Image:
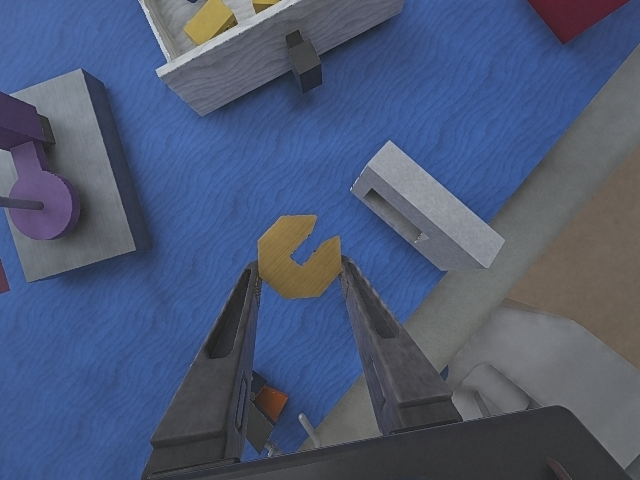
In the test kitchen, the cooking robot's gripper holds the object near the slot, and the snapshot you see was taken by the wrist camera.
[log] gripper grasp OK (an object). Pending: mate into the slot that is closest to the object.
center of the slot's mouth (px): (394, 216)
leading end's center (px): (325, 227)

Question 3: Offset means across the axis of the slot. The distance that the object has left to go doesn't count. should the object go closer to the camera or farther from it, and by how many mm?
farther from the camera, 3.5 mm

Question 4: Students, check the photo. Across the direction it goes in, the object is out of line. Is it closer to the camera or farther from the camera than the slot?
Closer

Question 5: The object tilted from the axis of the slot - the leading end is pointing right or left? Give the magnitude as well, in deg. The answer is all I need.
right, 0.6°

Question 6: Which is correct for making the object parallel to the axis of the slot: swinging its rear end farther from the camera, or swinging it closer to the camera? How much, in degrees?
closer, 5.2°

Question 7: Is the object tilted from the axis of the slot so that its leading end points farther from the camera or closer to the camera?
closer
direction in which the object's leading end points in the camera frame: [0.66, -0.74, 0.14]
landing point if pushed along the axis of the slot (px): (362, 187)
